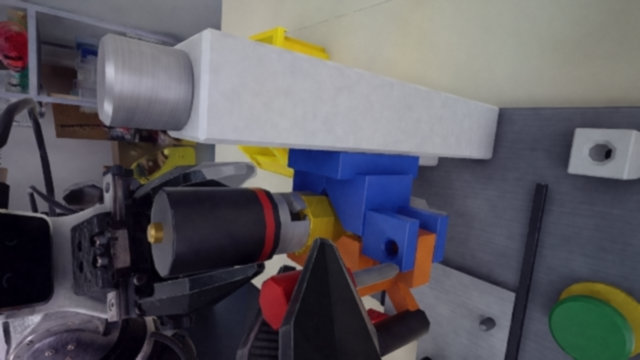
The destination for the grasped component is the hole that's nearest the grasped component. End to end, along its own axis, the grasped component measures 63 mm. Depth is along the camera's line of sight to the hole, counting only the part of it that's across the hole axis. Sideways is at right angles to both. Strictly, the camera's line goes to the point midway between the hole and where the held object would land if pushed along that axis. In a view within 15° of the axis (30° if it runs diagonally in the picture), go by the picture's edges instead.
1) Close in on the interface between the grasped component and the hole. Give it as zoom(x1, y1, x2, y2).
zoom(330, 210, 430, 310)
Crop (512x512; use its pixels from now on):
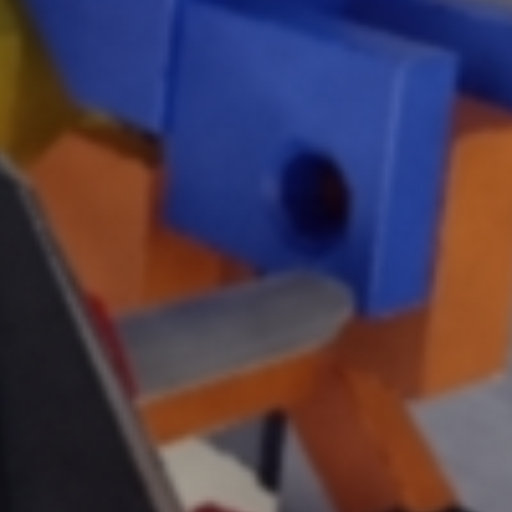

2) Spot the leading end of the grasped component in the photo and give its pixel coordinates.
(342, 298)

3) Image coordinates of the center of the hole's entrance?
(305, 198)

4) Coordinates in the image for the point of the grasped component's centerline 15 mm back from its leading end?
(226, 331)

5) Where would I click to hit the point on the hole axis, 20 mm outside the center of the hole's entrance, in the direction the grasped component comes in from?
(138, 233)

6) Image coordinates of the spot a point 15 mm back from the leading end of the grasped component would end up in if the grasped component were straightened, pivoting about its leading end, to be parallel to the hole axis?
(218, 332)

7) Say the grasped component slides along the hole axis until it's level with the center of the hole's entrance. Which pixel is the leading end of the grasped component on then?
(351, 296)

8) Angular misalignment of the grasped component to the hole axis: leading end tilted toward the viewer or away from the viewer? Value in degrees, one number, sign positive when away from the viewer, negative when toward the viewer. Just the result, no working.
3
